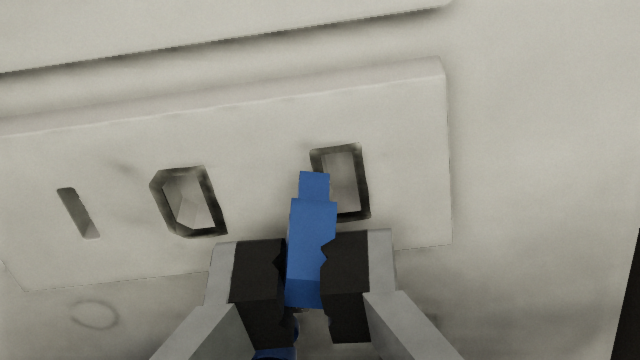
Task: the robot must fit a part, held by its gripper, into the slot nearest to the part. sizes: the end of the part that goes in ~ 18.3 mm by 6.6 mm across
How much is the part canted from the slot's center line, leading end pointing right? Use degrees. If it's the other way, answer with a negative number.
1.0
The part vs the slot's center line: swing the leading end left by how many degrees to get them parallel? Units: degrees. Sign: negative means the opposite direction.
1.0
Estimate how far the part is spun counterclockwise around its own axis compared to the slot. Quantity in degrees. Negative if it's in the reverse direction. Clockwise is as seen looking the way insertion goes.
-16.2
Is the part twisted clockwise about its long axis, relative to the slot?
yes
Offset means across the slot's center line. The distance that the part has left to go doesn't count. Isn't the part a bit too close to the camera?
No
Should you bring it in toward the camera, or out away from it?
In toward the camera
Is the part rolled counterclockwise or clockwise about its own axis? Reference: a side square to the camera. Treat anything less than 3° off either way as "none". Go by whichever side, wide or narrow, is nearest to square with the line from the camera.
clockwise
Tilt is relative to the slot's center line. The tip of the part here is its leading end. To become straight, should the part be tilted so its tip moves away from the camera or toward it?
It should be tilted so its tip moves away from the camera.
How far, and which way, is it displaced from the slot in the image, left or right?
7.3 mm left
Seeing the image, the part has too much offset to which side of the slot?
The left
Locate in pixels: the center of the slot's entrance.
[341, 185]
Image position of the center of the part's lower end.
[310, 200]
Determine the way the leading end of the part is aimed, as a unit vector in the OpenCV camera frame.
[0.02, -0.70, 0.71]
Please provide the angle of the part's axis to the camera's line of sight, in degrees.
46.5°
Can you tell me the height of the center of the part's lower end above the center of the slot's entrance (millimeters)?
4.0 mm
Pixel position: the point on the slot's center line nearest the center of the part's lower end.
[342, 196]
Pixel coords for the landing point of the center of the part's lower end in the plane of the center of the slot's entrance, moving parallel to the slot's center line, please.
[310, 188]
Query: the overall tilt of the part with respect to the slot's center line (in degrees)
4.6°
